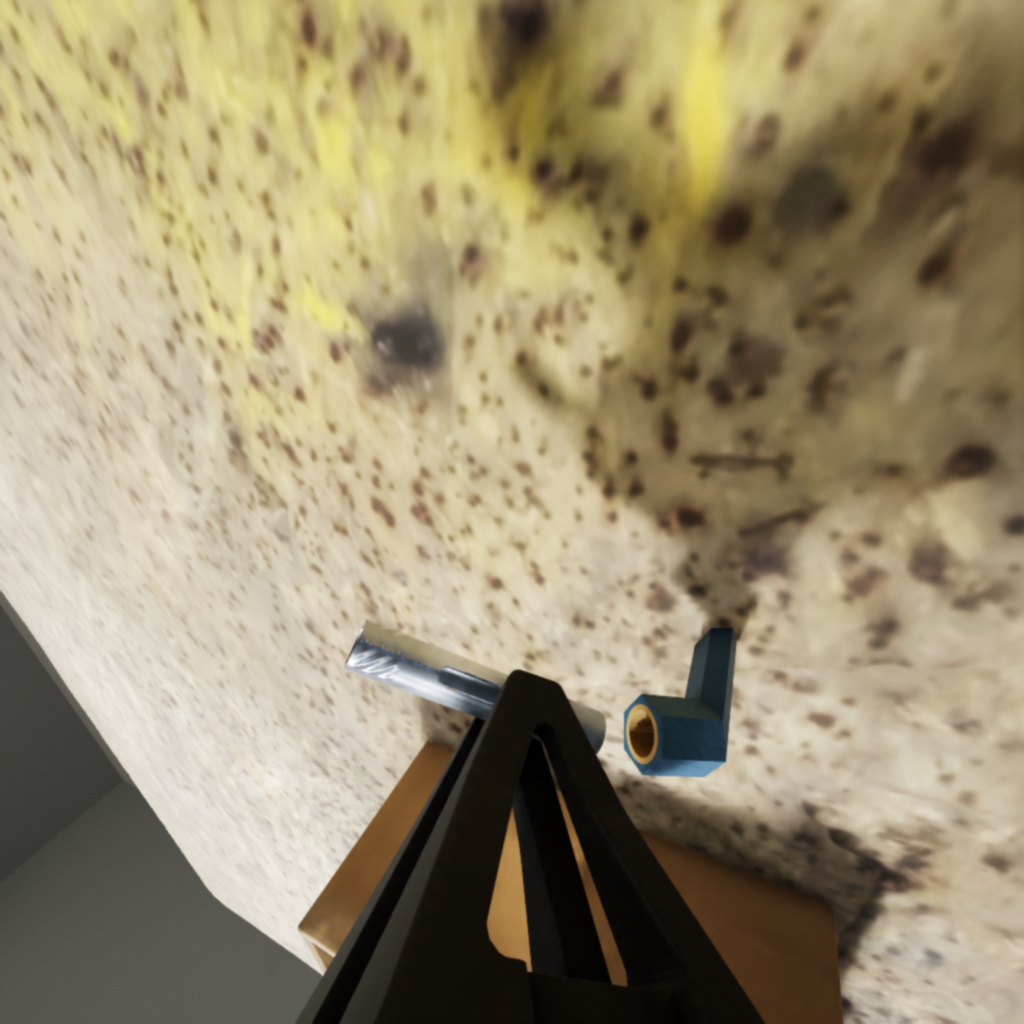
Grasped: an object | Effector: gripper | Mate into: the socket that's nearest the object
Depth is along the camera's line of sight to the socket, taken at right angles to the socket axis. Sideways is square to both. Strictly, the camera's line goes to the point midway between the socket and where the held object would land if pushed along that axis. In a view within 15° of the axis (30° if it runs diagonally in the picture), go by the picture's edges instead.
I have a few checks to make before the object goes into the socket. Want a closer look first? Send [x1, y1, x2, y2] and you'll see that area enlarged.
[350, 610, 690, 950]
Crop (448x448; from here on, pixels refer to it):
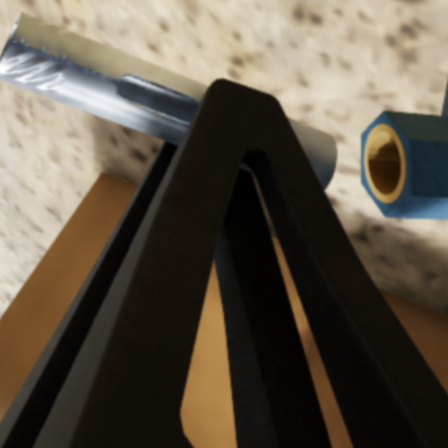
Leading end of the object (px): (320, 163)
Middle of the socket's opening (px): (383, 162)
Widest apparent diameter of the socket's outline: 63 px
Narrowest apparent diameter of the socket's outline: 33 px
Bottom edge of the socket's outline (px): (385, 194)
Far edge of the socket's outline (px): (367, 161)
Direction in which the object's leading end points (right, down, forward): [0.88, 0.42, 0.22]
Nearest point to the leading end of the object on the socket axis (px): (305, 157)
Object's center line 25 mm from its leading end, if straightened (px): (208, 156)
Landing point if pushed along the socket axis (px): (400, 168)
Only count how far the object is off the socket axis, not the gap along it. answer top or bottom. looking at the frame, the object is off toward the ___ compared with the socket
bottom
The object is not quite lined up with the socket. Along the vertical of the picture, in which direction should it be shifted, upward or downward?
Upward
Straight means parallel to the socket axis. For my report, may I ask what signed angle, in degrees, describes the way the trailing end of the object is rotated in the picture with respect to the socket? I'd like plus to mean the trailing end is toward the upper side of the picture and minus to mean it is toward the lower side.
+14°
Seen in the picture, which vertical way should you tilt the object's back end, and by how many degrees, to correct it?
Down, 14°
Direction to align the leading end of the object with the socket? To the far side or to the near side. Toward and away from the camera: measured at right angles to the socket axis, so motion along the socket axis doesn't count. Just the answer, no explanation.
Far side
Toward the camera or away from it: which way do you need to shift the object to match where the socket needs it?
Away
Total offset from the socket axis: 6.5 mm
